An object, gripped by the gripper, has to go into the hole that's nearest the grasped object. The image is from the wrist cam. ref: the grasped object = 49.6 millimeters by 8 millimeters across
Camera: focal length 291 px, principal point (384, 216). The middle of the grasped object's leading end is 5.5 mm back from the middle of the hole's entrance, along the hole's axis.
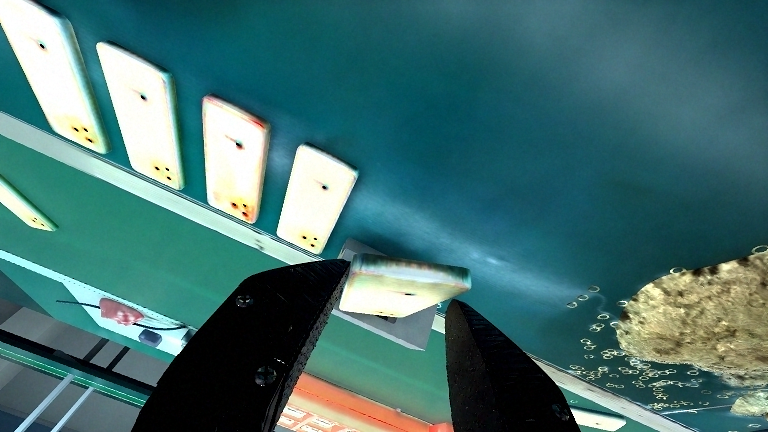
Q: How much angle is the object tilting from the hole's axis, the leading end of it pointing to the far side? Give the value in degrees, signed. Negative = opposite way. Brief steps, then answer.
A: Leading end at (371, 308)
50 mm back along its center line: (383, 298)
If it were straight, that would be at (394, 303)
The difference has a component of 8.9 px to the near side
At about 1.55 px/mm, that's 8.9 / 1.55 = 5.7 mm
Its back end leans asin(5.7 / 50) = 7° that way, so its leading end points to the far side
=> 7
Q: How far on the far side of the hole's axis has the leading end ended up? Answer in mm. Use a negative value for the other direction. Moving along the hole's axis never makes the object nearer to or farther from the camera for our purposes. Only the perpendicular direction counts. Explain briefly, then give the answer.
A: Leading end at (371, 308), hole at (368, 305)
Gap along the axis ≈ 5.5 mm
Pushed straight in, it lands at (369, 309)
Its miss has a component of 0.7 px to the far side
Scale that way ≈ 1.25 px/mm
Offset = 0.7 / 1.25 = 0.6 mm
=> 0.6
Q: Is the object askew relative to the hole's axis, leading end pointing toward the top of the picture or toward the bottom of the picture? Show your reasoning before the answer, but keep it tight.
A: Leading end at (371, 308)
50 mm back along its center line: (383, 298)
If it were straight, that would be at (394, 303)
The difference has a component of 7.0 px toward the top of the picture
At about 1.71 px/mm, that's 7.0 / 1.71 = 4.1 mm
Its back end leans asin(4.1 / 50) = 5° that way, so its leading end points toward the bottom of the picture
=> down
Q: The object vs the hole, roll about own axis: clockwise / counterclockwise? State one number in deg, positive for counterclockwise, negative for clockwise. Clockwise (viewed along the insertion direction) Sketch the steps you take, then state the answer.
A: Across its leading end, its midline runs from (342, 305) to (400, 312)
Matched to the hole, that would run from (344, 297) to (399, 320)
So it's rolled about 16° counterclockwise
=> 16
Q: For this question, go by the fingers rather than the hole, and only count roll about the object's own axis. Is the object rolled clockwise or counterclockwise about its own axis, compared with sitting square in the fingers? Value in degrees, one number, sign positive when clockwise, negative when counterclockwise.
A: -12
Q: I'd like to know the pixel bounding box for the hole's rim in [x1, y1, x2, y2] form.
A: [336, 287, 398, 324]
